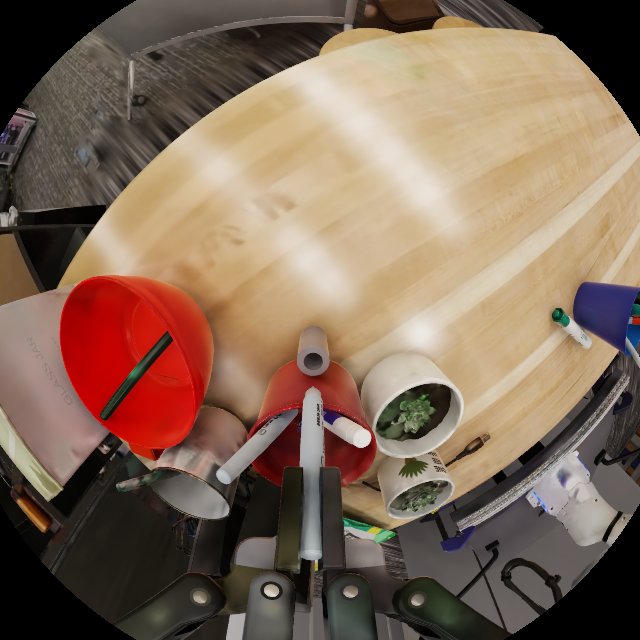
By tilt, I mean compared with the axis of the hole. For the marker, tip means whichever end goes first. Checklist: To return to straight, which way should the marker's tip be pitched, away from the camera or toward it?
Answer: The tip should be pitched 2° away from the camera.
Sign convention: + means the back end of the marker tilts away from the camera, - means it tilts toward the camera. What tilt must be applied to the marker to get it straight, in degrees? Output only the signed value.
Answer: -2
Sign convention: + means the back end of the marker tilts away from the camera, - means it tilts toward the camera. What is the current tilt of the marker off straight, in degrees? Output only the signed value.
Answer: +2
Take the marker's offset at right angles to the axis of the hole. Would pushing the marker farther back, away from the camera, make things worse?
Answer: Yes
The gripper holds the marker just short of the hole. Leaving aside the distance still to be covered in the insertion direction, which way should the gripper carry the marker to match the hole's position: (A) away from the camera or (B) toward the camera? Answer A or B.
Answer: B
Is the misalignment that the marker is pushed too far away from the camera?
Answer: Yes
